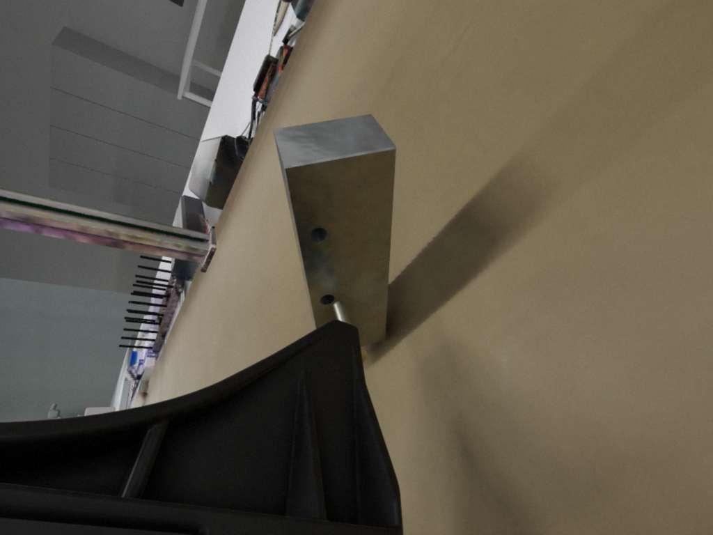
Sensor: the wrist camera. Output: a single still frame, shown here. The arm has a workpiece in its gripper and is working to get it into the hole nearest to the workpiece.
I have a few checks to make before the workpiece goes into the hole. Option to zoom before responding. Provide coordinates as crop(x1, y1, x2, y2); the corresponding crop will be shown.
crop(280, 250, 380, 350)
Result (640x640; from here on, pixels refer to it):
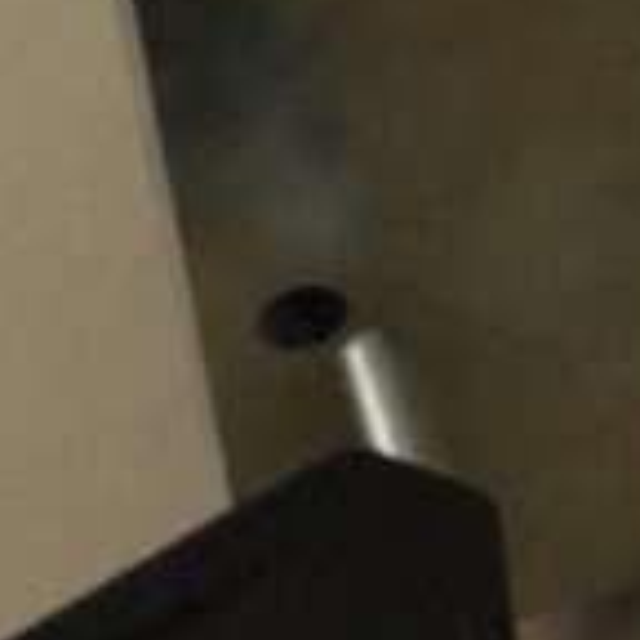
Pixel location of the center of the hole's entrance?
[302, 318]
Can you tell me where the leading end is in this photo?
[368, 343]
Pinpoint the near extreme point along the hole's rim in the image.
[292, 289]
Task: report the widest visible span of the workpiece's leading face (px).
74
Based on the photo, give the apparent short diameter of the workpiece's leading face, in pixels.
34
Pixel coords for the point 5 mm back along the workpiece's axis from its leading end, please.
[389, 404]
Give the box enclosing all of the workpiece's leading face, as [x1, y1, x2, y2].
[333, 322, 404, 363]
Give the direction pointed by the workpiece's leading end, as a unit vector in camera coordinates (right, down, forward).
[-0.32, -0.79, 0.52]
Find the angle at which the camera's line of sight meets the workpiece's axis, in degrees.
63
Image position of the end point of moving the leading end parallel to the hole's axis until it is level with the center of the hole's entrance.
[353, 296]
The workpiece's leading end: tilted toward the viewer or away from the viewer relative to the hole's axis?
Toward
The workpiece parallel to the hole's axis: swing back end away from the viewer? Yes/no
No
